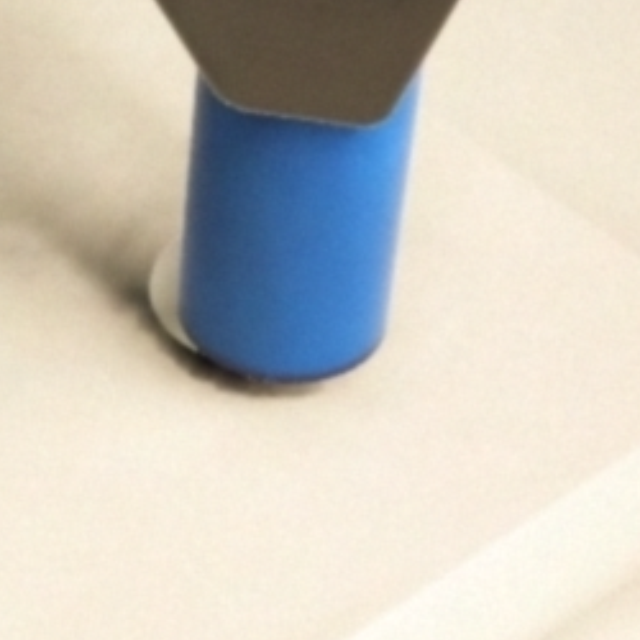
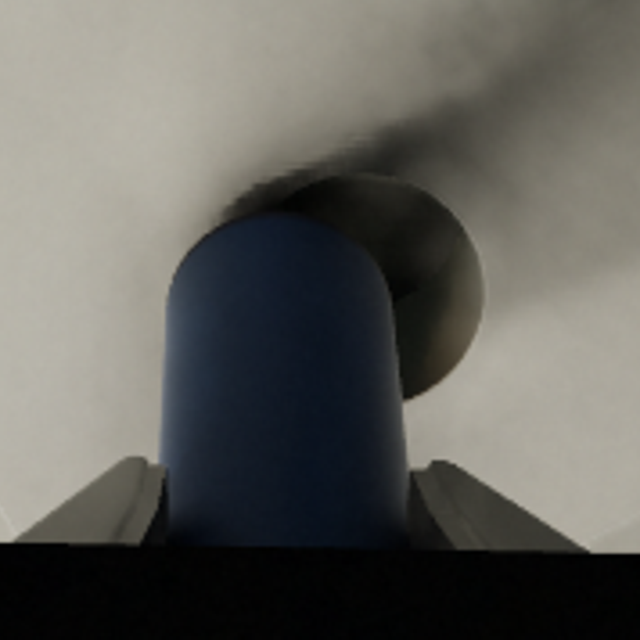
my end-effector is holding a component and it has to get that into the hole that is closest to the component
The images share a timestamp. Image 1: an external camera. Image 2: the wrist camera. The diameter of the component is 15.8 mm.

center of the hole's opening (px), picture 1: (263, 287)
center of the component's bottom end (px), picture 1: (281, 315)
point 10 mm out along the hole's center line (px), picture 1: (264, 188)
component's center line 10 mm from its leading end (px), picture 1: (292, 215)
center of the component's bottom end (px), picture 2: (278, 311)
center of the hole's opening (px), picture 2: (361, 292)
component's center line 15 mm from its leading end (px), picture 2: (282, 444)
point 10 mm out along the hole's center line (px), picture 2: (369, 366)
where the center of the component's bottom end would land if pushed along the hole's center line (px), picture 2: (278, 294)
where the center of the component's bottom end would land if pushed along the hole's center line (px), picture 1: (281, 338)
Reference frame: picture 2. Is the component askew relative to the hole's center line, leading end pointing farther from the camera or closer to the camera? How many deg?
4° closer
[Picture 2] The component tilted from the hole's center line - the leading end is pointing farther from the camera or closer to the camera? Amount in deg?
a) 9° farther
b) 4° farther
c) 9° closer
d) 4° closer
d
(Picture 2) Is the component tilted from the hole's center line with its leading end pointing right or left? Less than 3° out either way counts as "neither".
neither
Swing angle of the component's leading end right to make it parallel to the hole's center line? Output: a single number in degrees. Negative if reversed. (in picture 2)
-1
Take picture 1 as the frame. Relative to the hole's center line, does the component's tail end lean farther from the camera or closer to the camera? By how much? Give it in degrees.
0°
